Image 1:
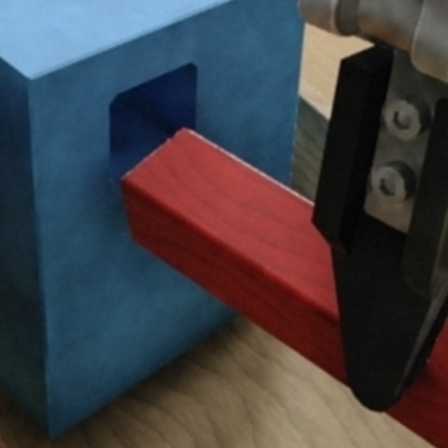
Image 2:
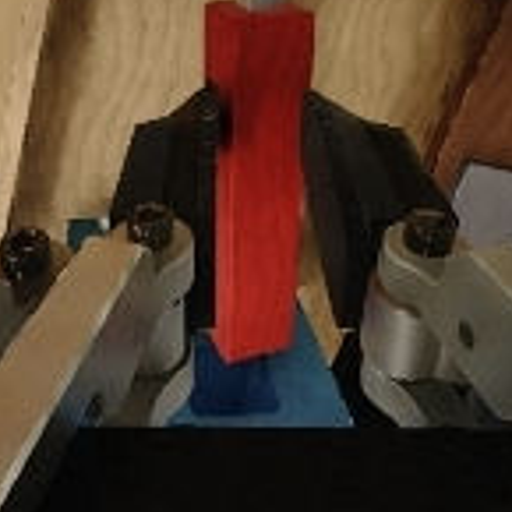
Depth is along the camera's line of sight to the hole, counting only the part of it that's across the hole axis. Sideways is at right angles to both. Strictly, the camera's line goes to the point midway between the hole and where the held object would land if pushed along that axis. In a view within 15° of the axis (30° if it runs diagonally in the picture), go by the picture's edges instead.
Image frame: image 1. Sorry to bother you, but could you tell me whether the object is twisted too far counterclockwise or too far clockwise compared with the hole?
Counterclockwise
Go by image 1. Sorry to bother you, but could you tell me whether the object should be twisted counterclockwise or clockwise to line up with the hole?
Clockwise
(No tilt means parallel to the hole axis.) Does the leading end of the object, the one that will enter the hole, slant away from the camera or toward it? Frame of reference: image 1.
toward
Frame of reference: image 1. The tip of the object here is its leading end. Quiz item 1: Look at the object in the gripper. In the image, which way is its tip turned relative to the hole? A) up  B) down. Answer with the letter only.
B
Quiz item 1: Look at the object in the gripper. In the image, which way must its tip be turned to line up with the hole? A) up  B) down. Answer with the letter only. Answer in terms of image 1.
A
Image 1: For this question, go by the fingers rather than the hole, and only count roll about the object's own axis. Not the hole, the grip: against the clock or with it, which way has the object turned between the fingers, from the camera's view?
against
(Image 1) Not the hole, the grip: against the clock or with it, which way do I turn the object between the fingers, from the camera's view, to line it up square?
with
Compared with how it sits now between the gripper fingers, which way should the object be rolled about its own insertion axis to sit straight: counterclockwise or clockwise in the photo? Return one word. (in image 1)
clockwise
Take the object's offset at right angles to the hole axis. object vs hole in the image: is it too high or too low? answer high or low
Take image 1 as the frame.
low
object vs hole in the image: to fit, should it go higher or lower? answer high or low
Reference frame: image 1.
high
